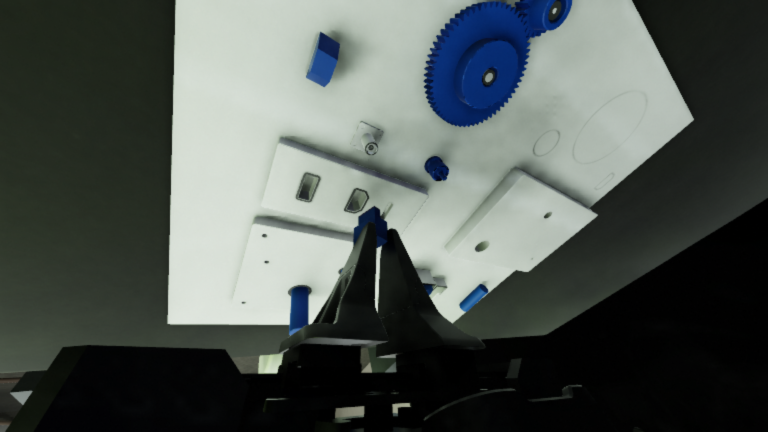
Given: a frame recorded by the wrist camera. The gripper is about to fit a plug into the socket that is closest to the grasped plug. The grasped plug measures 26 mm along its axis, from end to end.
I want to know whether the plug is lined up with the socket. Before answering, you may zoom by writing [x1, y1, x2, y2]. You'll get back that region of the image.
[330, 150, 430, 250]
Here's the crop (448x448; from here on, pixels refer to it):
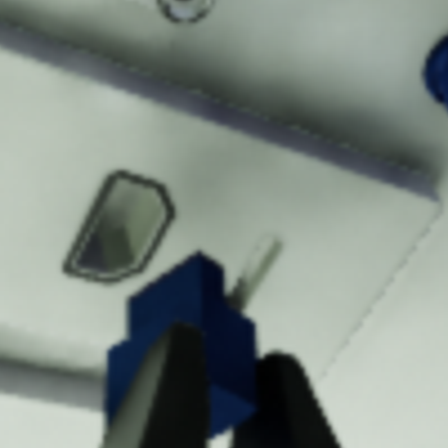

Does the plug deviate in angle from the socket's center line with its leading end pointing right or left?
Right

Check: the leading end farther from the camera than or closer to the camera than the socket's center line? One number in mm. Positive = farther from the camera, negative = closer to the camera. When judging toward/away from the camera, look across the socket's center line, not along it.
3.0

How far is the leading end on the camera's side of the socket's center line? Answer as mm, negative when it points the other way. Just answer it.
-3.0

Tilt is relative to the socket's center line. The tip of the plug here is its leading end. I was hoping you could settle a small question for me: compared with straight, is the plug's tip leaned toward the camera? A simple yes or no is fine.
Yes

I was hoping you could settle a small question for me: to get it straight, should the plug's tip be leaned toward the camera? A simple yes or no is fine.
No
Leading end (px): (179, 285)
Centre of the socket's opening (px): (122, 231)
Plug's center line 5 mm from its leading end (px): (180, 310)
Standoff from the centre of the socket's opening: 14.0 mm
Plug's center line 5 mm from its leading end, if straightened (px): (185, 305)
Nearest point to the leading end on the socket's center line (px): (135, 283)
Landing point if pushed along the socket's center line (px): (163, 234)
